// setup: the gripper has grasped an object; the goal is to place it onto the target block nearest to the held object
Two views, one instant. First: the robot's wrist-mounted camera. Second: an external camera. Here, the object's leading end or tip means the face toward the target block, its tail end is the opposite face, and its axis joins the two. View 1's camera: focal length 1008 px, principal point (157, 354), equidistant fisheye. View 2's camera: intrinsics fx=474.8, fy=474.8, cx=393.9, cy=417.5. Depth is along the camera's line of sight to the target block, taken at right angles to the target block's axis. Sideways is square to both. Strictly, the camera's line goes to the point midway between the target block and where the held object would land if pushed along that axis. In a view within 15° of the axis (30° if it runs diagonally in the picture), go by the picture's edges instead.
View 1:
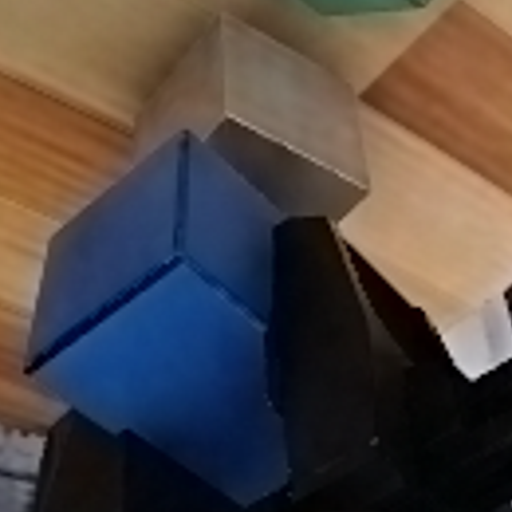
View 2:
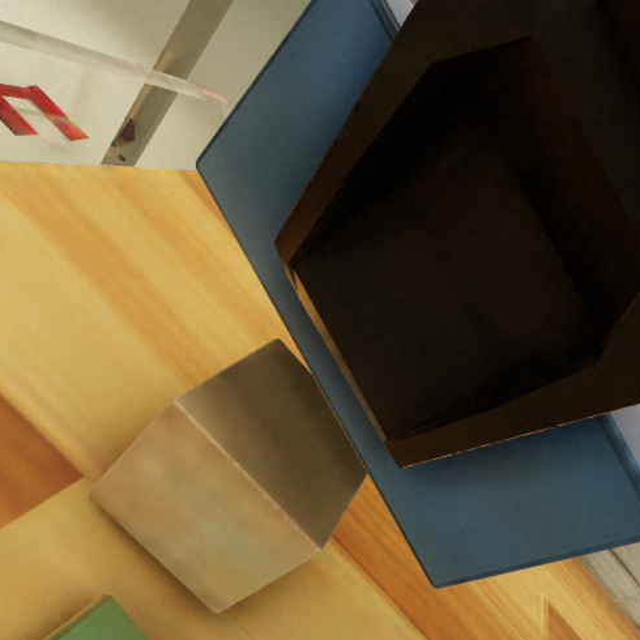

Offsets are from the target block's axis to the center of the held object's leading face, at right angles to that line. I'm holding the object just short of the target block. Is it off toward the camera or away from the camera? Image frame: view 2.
It's off away from the camera.
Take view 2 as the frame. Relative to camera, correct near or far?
Near
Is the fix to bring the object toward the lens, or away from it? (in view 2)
Toward the lens, 1.2 mm.
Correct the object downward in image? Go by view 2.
Yes
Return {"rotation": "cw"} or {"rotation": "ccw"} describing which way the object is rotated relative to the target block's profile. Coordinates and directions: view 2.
{"rotation": "cw"}
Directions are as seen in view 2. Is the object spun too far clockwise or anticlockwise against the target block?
clockwise
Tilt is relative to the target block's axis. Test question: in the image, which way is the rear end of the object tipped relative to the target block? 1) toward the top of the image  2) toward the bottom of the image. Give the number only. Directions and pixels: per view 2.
2
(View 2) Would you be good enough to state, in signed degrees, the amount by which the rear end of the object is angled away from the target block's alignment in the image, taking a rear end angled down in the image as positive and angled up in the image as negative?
+6°
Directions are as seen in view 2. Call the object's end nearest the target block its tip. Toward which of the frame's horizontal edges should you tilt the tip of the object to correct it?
Toward the bottom edge
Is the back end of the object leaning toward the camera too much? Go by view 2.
Yes
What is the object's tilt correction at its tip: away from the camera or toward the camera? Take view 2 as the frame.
The tip needs 6° toward the camera.
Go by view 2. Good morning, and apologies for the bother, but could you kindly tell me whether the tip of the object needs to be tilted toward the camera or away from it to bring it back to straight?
Toward
